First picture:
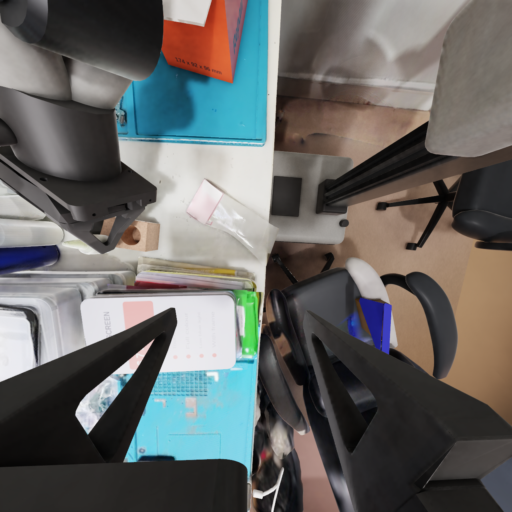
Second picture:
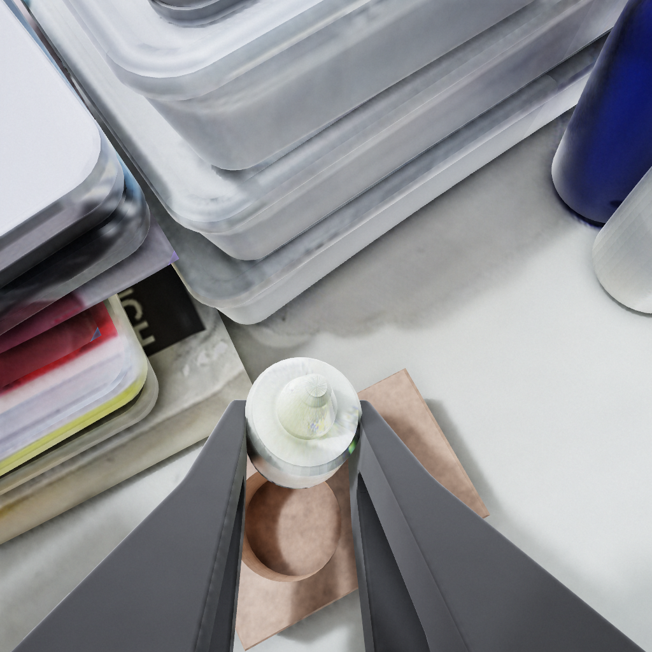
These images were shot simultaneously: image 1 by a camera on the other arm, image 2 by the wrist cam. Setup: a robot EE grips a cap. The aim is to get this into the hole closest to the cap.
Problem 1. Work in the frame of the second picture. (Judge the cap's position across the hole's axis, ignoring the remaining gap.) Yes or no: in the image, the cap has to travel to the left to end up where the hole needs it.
Yes
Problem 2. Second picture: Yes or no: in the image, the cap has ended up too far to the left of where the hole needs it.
No
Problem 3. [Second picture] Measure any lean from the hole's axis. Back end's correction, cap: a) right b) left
b
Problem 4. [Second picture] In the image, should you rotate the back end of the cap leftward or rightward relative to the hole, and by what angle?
Leftward, 9°
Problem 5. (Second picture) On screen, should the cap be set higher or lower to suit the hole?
lower
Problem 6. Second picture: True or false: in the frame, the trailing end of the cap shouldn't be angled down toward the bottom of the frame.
False
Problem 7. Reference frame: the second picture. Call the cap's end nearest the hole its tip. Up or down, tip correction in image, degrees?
Up 4°
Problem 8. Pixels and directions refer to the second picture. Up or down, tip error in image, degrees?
Down 4°
